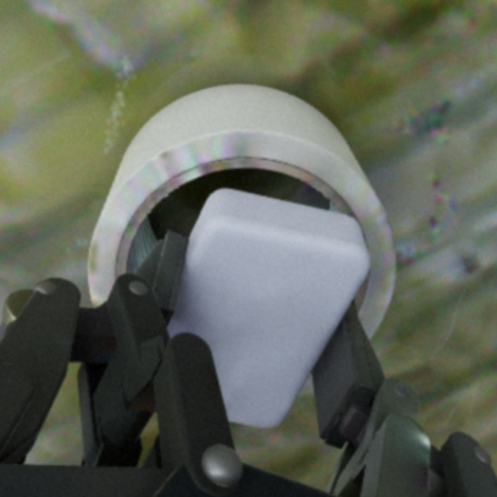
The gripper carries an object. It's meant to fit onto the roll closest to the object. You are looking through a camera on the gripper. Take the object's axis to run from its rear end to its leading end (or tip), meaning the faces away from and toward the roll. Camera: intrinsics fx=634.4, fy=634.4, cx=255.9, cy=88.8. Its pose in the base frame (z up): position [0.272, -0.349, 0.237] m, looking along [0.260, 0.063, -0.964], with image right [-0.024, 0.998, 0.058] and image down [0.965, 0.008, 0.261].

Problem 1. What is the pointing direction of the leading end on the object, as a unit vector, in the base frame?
[-0.01, 0.06, -1.00]

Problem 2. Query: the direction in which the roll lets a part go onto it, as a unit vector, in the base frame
[0.00, 0.00, -1.00]

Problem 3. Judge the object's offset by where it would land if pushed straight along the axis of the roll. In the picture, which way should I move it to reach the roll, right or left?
left

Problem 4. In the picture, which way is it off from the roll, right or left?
right

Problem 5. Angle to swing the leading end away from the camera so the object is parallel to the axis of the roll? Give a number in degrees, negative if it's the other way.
0

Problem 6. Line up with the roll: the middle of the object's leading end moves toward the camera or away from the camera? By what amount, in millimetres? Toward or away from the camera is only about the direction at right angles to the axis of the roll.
toward, 0.5 mm

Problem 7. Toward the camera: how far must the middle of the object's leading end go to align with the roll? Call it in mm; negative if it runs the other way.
0.5
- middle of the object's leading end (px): x=247, y=286
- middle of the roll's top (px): x=244, y=276
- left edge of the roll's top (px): x=88, y=290
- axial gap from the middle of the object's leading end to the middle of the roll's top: 4.8 mm
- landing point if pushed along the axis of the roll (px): x=246, y=278
